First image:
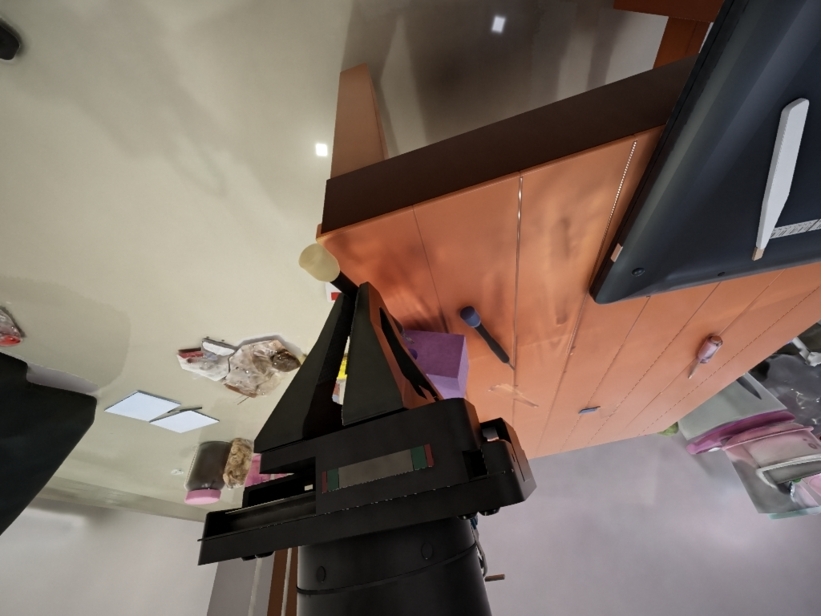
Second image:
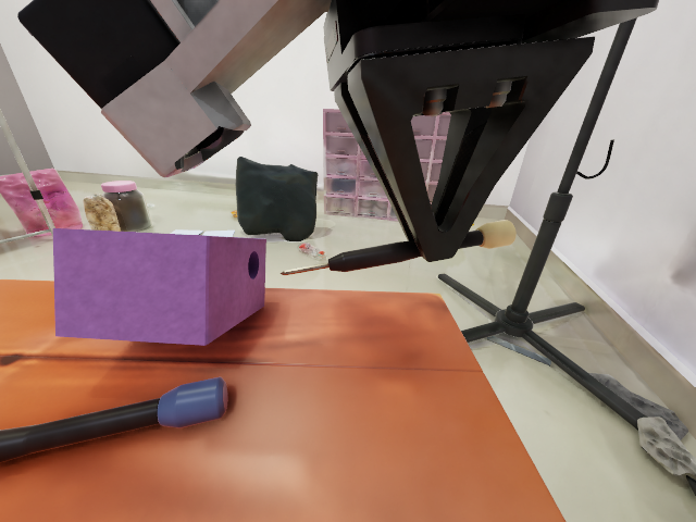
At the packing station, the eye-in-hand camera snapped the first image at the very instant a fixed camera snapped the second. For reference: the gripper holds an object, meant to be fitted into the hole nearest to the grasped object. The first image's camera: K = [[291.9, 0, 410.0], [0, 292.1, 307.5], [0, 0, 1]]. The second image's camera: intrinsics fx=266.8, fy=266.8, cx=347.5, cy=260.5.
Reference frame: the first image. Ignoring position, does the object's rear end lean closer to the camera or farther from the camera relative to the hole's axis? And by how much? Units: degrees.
closer, 6°
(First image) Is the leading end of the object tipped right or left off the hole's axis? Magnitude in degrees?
right, 14°
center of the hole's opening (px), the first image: (409, 355)
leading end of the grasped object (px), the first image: (414, 344)
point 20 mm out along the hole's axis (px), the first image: (402, 342)
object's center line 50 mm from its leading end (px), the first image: (380, 315)
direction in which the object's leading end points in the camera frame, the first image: [0.40, 0.43, 0.81]
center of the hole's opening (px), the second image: (253, 265)
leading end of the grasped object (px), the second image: (279, 274)
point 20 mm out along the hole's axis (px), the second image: (296, 267)
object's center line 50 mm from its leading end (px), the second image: (387, 254)
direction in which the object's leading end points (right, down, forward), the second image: [-0.98, 0.18, -0.10]
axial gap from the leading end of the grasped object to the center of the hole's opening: 14.1 mm
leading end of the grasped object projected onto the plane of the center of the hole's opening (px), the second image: (248, 272)
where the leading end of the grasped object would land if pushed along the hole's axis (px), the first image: (417, 353)
